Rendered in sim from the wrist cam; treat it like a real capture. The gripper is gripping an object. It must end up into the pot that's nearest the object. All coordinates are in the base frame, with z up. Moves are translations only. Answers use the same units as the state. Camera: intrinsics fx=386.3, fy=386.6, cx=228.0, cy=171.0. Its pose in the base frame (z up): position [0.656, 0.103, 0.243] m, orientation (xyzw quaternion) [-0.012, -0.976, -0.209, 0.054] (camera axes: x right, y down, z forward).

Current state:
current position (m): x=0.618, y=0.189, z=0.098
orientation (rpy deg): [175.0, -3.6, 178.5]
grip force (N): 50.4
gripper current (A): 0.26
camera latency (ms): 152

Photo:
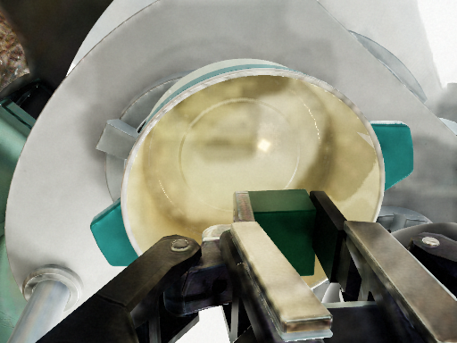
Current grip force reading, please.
50.4 N
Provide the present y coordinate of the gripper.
0.189
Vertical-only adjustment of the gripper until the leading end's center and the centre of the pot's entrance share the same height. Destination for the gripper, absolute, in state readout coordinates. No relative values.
x=0.618, y=0.189, z=0.095
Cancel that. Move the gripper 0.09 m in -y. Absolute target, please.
x=0.618, y=0.099, z=0.098
